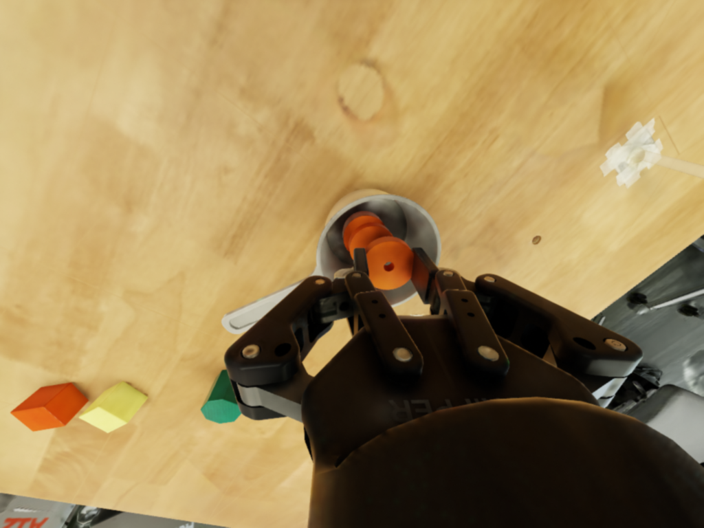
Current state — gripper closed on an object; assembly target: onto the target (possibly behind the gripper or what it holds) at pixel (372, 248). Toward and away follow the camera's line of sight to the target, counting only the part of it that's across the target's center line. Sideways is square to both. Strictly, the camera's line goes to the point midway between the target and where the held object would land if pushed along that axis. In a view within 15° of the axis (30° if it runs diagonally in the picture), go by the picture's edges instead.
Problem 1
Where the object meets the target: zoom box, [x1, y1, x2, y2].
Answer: [340, 200, 450, 310]
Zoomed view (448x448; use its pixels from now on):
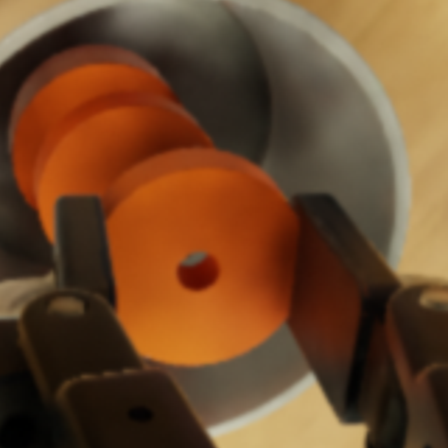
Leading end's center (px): [188, 246]
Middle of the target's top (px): [132, 196]
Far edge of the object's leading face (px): [228, 327]
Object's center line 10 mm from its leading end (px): [198, 271]
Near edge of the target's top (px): [91, 115]
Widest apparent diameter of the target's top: 190 px
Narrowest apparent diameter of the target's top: 171 px
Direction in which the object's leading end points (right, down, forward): [-0.03, -0.43, 0.90]
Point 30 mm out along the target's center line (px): [163, 264]
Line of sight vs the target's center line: 24°
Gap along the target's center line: 22 mm
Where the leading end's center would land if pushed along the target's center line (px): [163, 198]
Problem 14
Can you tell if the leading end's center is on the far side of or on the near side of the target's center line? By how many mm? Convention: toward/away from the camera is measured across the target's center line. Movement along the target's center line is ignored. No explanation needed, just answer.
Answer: Far side, 3 mm
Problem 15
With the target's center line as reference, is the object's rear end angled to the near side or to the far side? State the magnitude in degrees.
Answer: Near side, 2°
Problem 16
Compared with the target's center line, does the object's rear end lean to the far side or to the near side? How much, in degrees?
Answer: Near side, 2°
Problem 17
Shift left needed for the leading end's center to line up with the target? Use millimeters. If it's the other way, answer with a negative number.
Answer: +5
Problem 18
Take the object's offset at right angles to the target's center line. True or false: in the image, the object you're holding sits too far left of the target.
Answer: False
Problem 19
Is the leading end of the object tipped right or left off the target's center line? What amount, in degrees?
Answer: Right, 3°
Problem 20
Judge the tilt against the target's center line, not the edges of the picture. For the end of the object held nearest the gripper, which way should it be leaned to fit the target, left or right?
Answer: right
